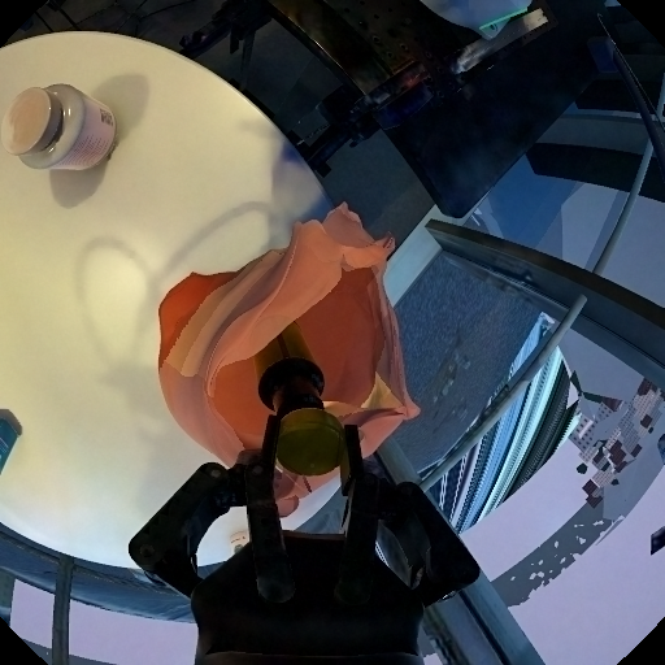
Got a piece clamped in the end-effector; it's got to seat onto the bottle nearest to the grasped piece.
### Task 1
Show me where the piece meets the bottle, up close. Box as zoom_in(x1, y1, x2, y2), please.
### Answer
zoom_in(240, 350, 370, 480)
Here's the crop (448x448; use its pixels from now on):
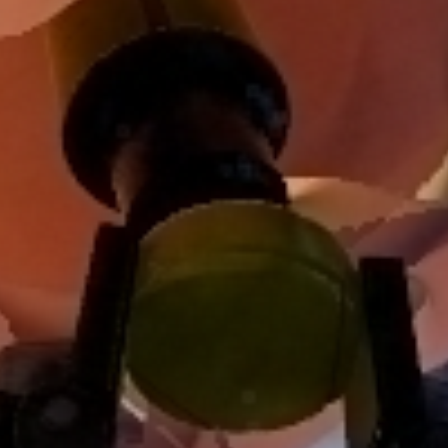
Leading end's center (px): [241, 291]
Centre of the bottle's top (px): [208, 216]
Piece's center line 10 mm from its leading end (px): [241, 329]
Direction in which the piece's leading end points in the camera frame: [-0.06, -0.36, 0.93]
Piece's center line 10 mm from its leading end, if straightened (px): [257, 333]
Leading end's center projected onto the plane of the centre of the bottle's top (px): [207, 199]
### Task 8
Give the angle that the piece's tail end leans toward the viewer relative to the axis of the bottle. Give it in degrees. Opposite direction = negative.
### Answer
10
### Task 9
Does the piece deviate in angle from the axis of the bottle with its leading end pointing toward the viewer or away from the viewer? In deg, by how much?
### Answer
10° away
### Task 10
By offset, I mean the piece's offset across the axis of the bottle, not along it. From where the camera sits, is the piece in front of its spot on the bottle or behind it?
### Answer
in front
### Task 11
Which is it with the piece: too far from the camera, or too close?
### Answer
Too close to the camera, 4.4 mm.
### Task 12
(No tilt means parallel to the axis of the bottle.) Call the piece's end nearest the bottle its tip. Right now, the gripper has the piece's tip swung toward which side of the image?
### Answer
Right
